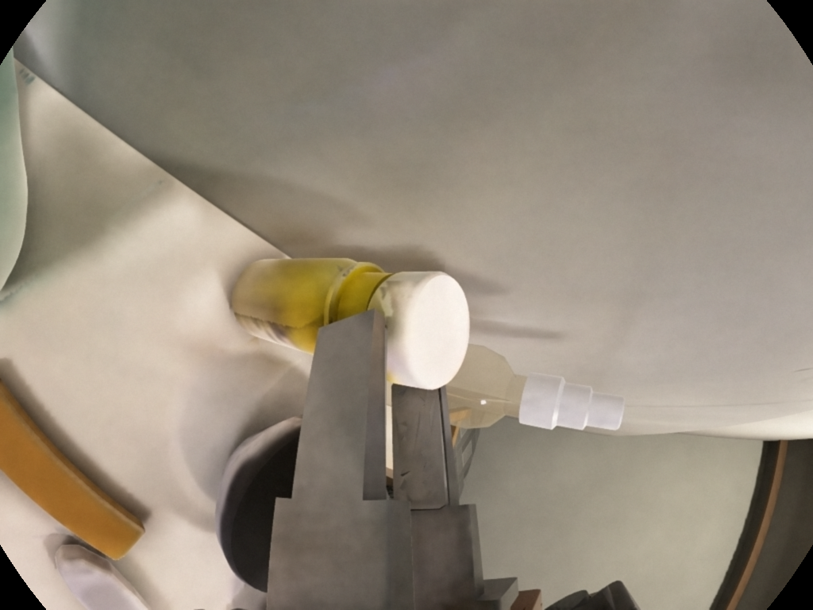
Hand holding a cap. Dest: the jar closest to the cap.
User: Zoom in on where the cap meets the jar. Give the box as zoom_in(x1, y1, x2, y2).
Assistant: zoom_in(280, 260, 450, 430)
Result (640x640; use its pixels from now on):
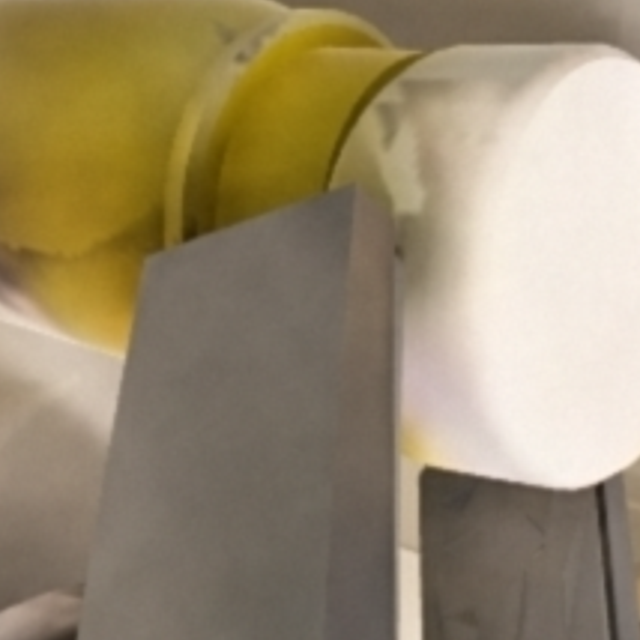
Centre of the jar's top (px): (426, 215)
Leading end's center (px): (459, 256)
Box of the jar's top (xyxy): [318, 51, 513, 376]
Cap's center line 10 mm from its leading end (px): (570, 265)
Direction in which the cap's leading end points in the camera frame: [-0.79, -0.02, 0.62]
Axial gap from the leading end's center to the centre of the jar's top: 5.2 mm
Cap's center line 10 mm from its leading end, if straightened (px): (575, 274)
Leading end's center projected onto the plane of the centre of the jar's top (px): (403, 247)
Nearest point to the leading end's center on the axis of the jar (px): (481, 222)

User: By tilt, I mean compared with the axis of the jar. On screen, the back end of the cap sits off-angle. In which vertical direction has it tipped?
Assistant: Up

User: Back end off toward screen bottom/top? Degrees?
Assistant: Toward screen top, 3.4°

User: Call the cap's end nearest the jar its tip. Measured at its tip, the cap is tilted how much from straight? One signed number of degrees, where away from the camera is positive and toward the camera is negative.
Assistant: +4.9°

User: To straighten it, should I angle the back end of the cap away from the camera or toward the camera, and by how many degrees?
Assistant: Away from the camera, 4.9 degrees

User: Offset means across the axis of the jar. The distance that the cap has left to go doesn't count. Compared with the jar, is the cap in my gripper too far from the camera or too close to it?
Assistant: It's too close to the camera.

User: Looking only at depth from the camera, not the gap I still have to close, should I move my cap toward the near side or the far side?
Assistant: Toward the far side.

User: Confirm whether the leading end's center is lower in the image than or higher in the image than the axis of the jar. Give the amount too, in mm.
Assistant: 2.8 mm lower
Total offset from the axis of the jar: 3.6 mm
